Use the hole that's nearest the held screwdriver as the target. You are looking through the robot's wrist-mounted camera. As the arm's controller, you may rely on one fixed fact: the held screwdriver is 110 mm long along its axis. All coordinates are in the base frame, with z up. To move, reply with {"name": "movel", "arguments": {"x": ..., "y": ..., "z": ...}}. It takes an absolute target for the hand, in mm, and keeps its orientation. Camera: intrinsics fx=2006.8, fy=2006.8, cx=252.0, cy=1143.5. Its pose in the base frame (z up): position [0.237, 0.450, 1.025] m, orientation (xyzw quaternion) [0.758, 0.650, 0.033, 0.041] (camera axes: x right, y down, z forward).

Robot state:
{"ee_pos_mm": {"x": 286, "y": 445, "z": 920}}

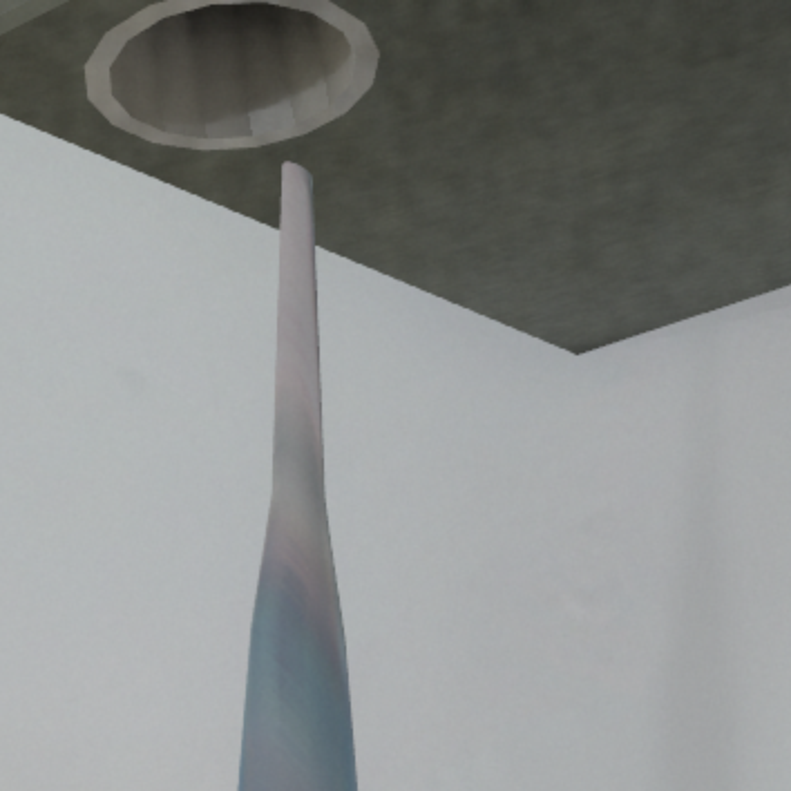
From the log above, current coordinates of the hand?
{"x": 286, "y": 445, "z": 920}

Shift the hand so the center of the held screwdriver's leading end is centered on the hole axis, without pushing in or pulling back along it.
{"name": "movel", "arguments": {"x": 286, "y": 443, "z": 921}}
